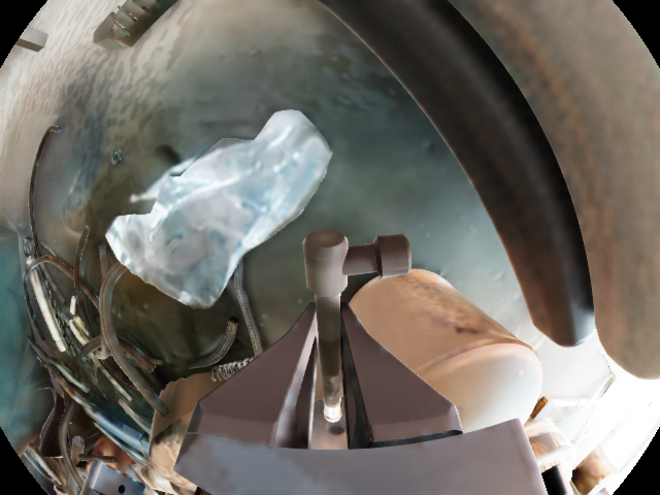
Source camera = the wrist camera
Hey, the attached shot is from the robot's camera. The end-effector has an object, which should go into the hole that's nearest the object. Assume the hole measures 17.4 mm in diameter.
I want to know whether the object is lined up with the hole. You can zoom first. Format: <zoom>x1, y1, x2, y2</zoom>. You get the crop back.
<zoom>280, 360, 390, 470</zoom>
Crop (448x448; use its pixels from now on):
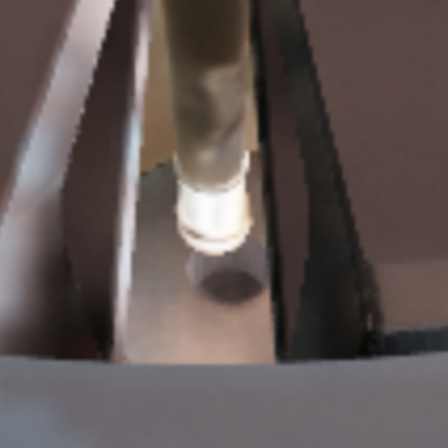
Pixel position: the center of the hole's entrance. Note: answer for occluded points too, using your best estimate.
(230, 268)
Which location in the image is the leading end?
(214, 225)
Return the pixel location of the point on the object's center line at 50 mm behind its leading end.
(208, 109)
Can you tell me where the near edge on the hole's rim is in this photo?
(230, 305)
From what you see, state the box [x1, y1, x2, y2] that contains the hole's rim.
[187, 232, 272, 305]
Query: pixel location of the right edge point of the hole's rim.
(272, 267)
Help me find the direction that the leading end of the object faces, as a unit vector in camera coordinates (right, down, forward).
[0.03, 0.86, 0.51]
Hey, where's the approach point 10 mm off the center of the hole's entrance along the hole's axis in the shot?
(230, 252)
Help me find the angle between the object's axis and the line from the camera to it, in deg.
22°
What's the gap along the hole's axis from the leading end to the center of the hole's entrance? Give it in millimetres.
Can't tell exactly at this size: about 5 to 30 mm. A closer look would settle it.
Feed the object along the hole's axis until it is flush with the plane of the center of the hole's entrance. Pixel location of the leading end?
(215, 267)
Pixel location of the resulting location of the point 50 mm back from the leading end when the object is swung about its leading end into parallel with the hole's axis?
(211, 107)
